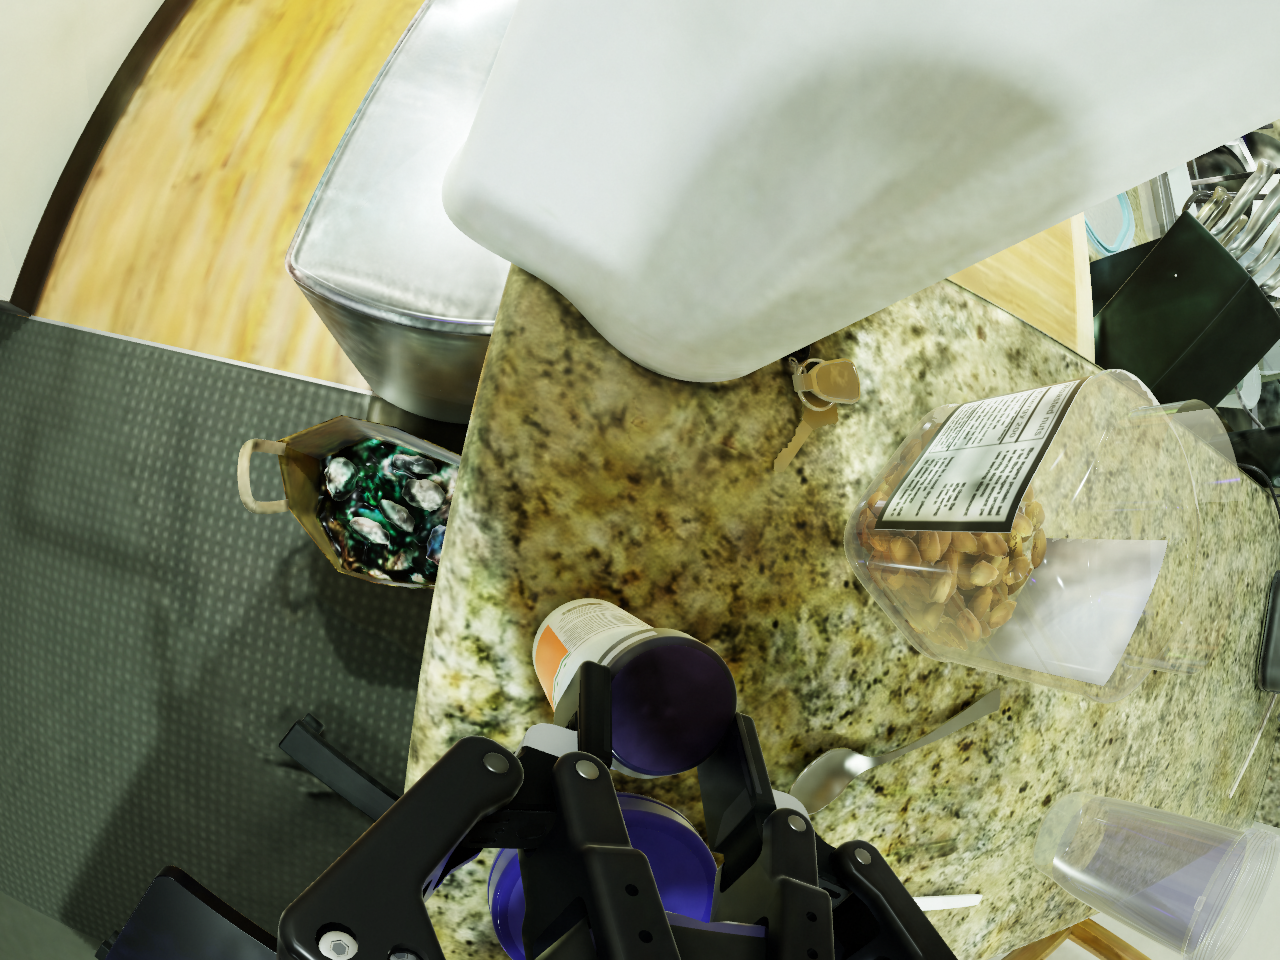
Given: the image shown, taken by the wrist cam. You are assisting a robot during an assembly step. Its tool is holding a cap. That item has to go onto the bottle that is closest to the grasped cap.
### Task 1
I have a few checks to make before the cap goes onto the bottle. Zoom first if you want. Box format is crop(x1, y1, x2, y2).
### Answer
crop(510, 530, 840, 860)
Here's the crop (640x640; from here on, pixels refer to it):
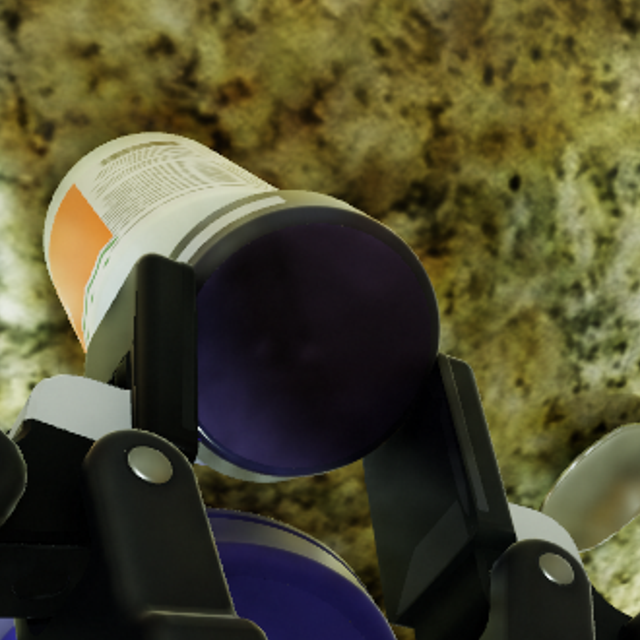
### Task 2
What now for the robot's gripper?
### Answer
Shift the cap 0.17 cm right and 1.12 cm toward the bottom of the picture. Then push it straight on.
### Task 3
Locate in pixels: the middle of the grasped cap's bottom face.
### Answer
(280, 320)
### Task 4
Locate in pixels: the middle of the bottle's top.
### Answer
(279, 377)
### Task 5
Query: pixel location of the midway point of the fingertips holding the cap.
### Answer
(281, 348)
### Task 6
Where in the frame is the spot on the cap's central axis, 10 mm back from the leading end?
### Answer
(299, 339)
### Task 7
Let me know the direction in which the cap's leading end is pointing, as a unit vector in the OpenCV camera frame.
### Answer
[-0.25, 0.05, 0.97]
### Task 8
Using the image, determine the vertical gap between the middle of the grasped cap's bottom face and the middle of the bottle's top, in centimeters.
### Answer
0.57 cm
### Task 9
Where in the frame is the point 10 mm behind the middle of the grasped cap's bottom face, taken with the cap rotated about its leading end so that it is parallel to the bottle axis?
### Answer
(301, 339)
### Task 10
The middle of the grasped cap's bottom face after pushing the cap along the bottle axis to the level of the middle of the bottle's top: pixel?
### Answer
(269, 309)
